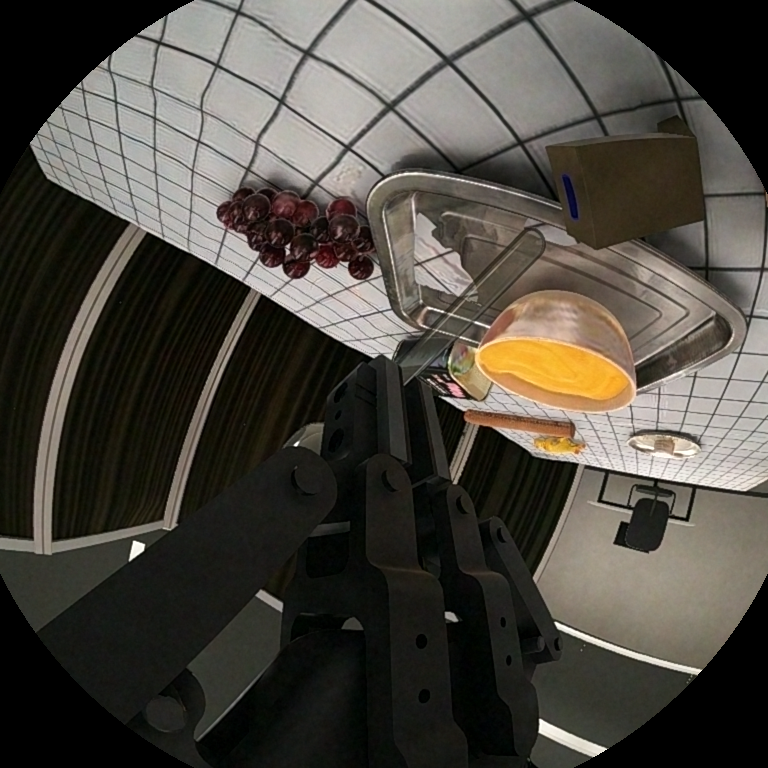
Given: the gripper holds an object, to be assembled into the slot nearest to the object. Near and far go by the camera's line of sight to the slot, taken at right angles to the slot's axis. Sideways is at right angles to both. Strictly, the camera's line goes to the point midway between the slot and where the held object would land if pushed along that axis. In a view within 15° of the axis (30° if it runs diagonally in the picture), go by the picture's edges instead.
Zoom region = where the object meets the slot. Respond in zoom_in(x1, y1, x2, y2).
zoom_in(360, 150, 610, 400)
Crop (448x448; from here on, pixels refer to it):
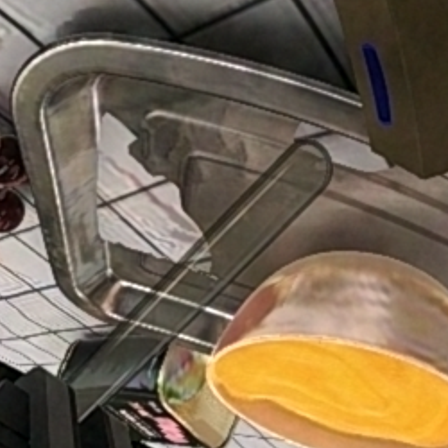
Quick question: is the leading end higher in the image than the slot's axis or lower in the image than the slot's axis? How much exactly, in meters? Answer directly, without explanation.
0.0077 m lower
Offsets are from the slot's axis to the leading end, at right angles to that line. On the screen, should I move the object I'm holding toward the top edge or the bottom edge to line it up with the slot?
top
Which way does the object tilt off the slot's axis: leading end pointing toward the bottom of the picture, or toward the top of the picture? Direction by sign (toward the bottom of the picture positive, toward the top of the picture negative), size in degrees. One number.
-24
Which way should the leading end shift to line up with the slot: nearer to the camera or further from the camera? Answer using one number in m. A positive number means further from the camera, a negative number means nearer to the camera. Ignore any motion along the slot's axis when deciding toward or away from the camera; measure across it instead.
-0.0019
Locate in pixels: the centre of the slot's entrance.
(378,85)
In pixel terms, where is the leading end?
(327,149)
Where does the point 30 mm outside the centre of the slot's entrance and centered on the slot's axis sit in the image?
(220,133)
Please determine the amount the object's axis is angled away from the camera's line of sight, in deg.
71
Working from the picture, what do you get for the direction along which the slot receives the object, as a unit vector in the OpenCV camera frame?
[0.90, -0.33, -0.28]
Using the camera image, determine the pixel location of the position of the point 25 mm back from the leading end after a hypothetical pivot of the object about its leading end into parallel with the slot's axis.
(191,196)
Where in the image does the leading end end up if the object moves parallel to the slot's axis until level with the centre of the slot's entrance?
(390,130)
